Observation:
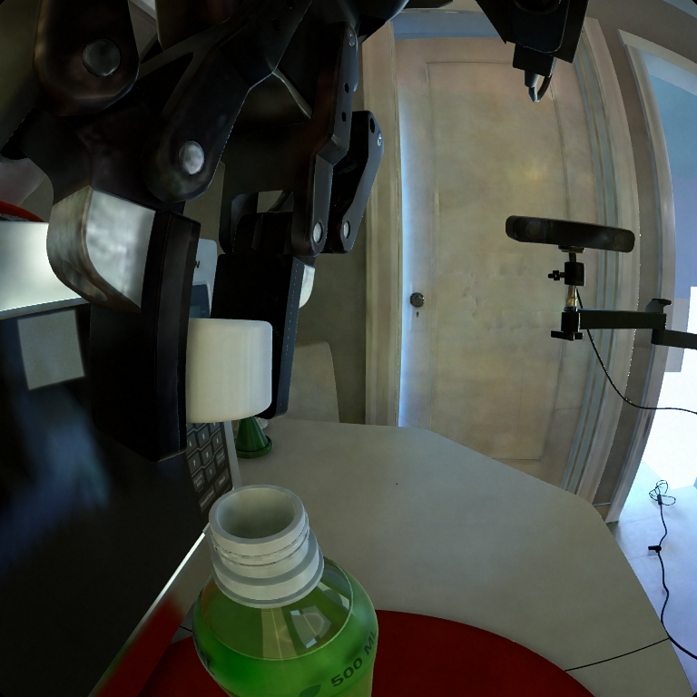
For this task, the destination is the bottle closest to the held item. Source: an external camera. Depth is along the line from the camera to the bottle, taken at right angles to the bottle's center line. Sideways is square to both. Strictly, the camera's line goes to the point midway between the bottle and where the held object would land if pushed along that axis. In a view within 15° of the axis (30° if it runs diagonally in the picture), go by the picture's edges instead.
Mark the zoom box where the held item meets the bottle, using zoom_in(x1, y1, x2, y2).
zoom_in(30, 260, 420, 650)
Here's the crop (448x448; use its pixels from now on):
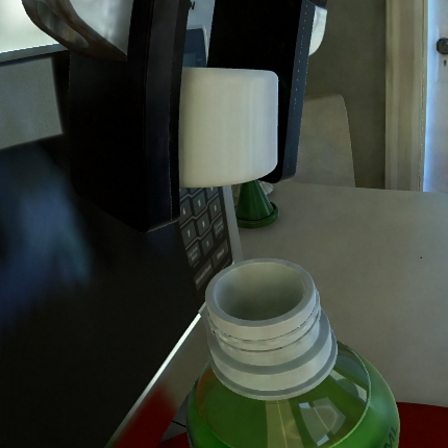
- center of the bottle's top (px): (259, 288)
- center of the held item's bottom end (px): (195, 166)
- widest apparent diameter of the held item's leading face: 163 px
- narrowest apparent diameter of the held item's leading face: 39 px
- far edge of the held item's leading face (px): (196, 150)
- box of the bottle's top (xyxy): [204, 257, 314, 326]
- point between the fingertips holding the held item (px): (191, 189)
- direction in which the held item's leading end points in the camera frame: [-0.04, 1.00, 0.05]
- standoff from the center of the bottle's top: 32 mm
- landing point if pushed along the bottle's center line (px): (224, 302)

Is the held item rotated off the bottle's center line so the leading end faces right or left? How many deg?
7° left

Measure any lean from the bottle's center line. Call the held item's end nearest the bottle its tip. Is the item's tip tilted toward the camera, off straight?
Yes.

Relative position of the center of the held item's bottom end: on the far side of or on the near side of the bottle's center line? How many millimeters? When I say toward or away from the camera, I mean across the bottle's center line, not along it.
3 mm to the near side

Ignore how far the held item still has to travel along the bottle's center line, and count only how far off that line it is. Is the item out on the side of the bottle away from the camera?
No
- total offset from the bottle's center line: 9 mm
